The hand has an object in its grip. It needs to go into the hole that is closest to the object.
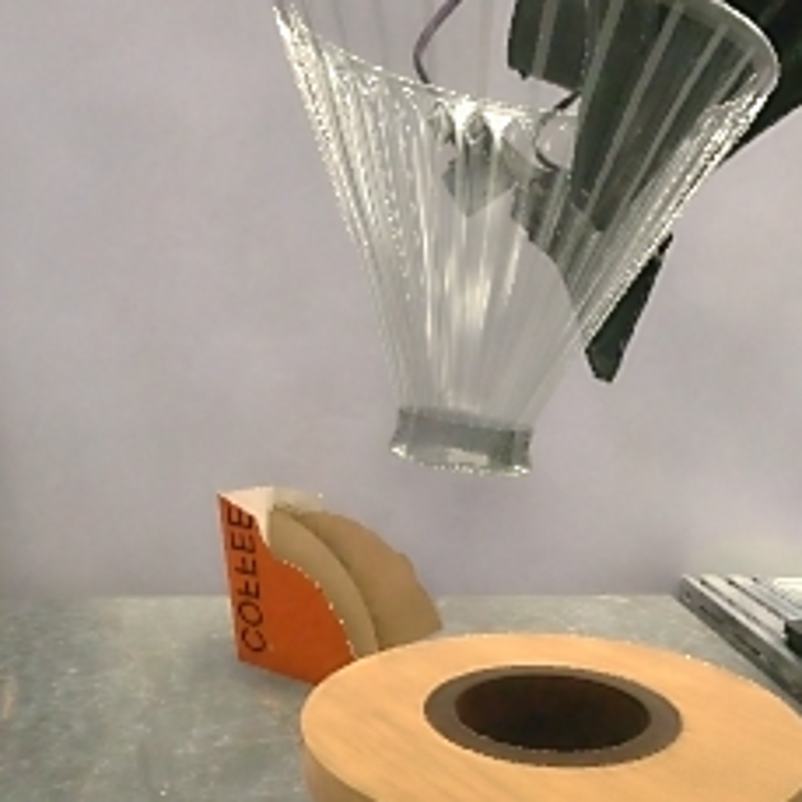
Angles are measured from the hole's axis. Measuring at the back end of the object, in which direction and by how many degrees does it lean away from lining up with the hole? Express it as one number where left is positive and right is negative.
-8°
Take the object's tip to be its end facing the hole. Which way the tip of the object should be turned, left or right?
It should be turned to the right.
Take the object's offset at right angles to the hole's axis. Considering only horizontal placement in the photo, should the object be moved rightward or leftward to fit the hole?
It should be moved rightward.
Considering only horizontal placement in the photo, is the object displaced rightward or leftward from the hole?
It's displaced leftward.
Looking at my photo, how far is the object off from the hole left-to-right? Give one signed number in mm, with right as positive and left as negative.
-24.0 mm
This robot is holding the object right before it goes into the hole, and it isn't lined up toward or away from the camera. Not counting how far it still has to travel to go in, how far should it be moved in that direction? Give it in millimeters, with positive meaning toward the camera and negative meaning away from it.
+9.9 mm
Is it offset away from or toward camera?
Away
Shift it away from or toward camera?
Toward
